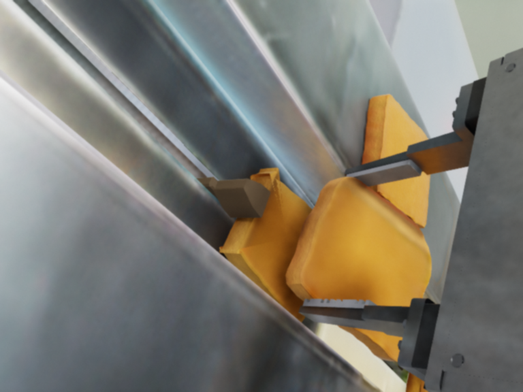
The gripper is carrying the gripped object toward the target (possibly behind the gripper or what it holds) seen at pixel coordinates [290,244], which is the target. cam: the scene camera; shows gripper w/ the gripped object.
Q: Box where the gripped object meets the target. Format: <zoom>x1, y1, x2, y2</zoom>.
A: <zoom>170, 82, 480, 392</zoom>
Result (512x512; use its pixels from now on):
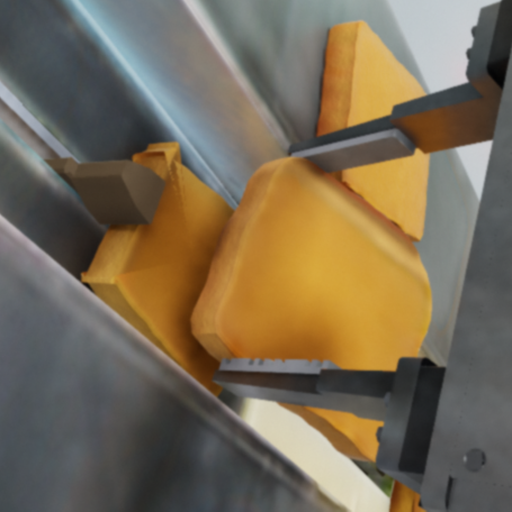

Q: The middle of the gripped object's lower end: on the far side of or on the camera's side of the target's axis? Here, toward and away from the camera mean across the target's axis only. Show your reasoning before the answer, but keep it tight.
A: Leading end at (310, 302), target at (198, 268)
Gap along the axis ≈ 30.8 mm
Pushed straight on, it lands at (234, 297)
Its miss has a component of 36.4 px away from the camera
Scale that way ≈ 1.49 px/mm
Offset = 36.4 / 1.49 = 24.4 mm
So: far side

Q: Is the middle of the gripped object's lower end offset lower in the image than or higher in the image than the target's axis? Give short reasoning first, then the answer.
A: Leading end at (310, 302), target at (198, 268)
Gap along the axis ≈ 30.8 mm
Pushed straight on, it lands at (234, 297)
Its miss has a component of 27.8 px down in the image
Scale that way ≈ 2.81 px/mm
Offset = 27.8 / 2.81 = 9.9 mm
So: lower

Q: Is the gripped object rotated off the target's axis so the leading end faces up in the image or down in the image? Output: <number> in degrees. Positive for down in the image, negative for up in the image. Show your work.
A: Leading end at (310, 302)
10 mm back along its center line: (333, 300)
If it were straight, that would be at (337, 303)
The difference has a component of 2.7 px up in the image
At about 2.97 px/mm, that's 2.7 / 2.97 = 0.9 mm
Its back end leans asin(0.9 / 10) = 5° that way, so its leading end points down in the image
So: +5

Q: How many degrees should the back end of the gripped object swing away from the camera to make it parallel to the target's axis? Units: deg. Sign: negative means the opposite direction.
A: +17
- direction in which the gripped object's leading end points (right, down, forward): [-0.60, 0.15, 0.79]
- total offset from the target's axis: 26.4 mm
